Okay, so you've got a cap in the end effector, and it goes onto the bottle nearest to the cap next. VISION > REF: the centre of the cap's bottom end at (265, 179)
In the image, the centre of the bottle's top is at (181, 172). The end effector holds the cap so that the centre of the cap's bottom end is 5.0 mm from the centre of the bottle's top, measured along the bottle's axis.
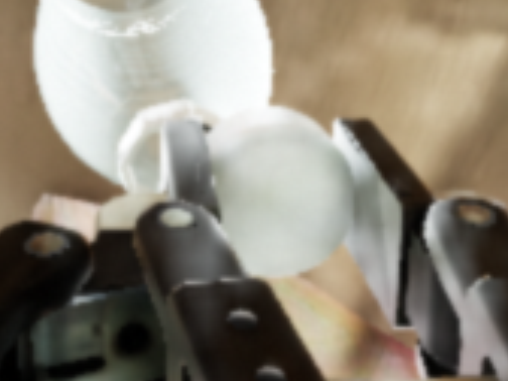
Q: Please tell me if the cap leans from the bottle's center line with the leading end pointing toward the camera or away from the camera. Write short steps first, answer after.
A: If it were straight, the cap would be seen about 33° from end-on
It's seen about 24° from end-on
Its back end leans 33 - 24 = 9° toward the camera, so its leading end points away from the camera
Answer: away
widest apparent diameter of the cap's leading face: 153 px
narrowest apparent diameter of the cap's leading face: 144 px
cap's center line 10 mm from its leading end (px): (275, 199)
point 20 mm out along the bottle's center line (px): (195, 230)
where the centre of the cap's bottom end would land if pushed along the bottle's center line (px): (259, 165)
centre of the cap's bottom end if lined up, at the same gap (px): (184, 185)
